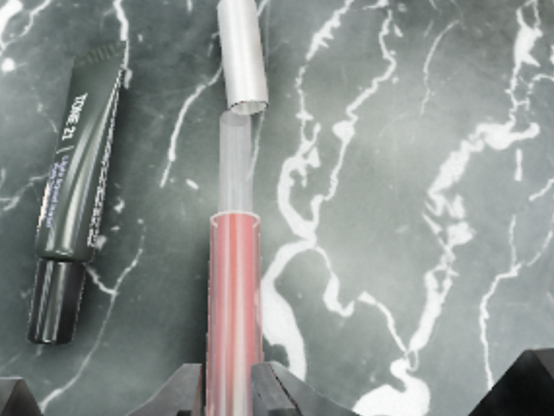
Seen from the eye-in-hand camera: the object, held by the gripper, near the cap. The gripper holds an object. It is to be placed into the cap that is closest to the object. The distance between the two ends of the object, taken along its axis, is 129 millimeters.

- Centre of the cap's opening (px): (248, 107)
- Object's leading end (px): (235, 118)
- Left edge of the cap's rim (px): (231, 110)
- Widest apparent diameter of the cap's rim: 34 px
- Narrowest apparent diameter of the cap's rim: 13 px
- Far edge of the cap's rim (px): (249, 114)
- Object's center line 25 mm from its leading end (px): (235, 185)
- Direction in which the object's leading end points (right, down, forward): [0.00, -0.90, 0.43]
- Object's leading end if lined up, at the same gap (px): (249, 118)
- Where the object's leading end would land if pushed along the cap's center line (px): (234, 107)
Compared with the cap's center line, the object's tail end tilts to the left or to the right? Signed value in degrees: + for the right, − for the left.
-5.4
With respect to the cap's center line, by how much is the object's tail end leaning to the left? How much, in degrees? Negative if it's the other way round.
5.4
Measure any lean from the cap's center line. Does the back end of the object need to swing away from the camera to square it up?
Yes
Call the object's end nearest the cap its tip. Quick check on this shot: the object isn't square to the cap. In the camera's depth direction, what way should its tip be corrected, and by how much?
Toward the camera, 13.6°
